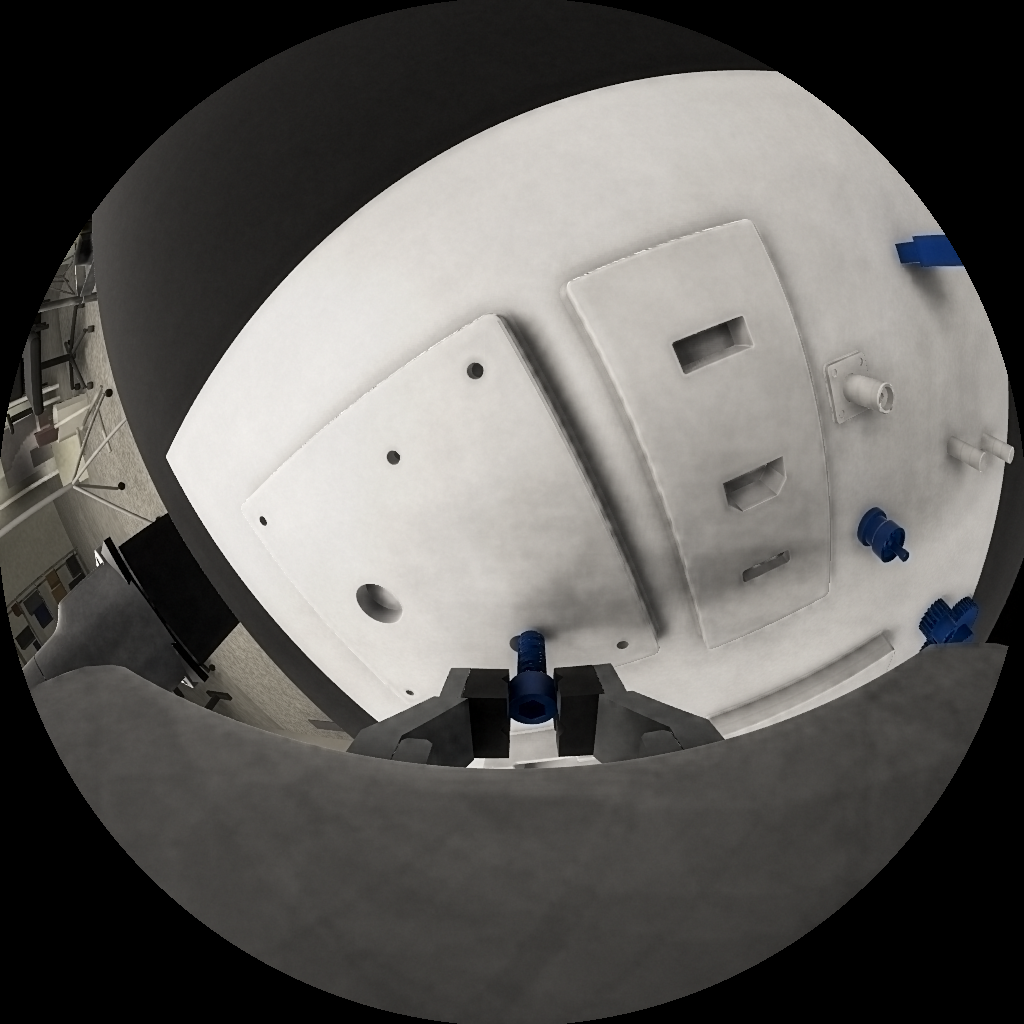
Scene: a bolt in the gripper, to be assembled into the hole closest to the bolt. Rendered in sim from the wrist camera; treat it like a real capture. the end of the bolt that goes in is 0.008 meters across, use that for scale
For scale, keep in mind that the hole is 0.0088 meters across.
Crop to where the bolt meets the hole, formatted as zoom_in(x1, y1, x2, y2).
zoom_in(450, 580, 610, 740)
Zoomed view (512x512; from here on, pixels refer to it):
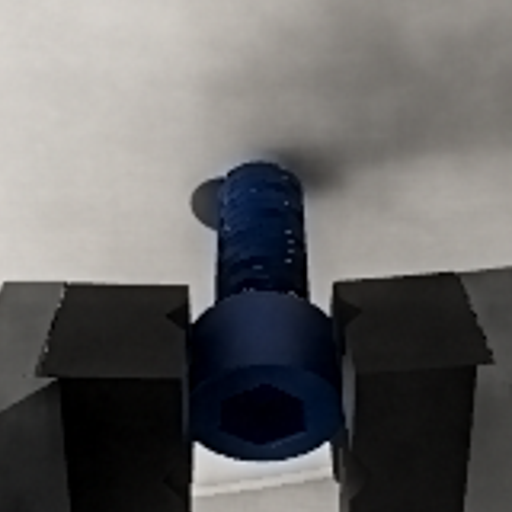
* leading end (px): (260, 191)

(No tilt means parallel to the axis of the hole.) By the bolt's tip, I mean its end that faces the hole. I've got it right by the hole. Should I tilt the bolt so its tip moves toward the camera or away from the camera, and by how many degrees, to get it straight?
Tip toward the camera, 9°
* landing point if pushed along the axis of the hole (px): (263, 171)
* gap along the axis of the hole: 2.6 mm
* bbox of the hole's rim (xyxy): [191, 177, 279, 236]
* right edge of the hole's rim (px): (279, 213)
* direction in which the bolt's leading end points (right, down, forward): [0.03, -0.32, 0.95]
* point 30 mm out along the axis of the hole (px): (194, 463)

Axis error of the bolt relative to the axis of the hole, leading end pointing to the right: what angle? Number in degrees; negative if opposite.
-5

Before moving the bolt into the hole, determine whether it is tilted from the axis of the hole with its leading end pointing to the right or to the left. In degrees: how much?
5° left
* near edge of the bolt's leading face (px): (264, 158)
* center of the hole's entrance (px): (235, 207)

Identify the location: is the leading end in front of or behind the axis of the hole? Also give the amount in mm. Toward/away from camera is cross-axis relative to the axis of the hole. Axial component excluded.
5.8 mm in front
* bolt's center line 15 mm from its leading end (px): (262, 299)
